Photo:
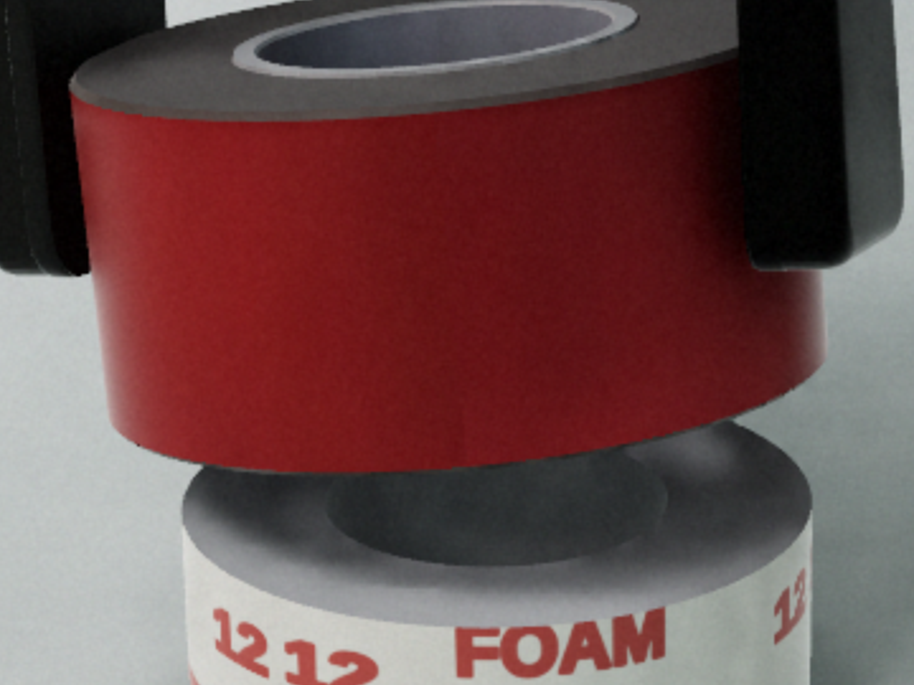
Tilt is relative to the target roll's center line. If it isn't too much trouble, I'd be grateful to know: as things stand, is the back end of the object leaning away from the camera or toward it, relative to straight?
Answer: Away

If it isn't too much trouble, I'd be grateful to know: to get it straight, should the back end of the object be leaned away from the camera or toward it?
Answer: Toward

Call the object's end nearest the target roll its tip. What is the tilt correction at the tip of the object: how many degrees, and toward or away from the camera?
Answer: 7° away from the camera

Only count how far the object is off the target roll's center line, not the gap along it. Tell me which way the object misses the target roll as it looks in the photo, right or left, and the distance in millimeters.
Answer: Left, 2 millimeters

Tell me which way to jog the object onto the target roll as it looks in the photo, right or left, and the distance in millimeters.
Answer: Right, 2 millimeters

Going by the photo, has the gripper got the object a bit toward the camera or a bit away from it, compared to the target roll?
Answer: A bit away from the camera, 5 mm.

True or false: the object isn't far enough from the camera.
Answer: False

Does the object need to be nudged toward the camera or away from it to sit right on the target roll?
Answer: Toward it

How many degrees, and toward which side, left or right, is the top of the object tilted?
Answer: 4 degrees, left

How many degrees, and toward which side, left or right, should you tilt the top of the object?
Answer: 4 degrees, right

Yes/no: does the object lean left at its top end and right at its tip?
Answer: yes
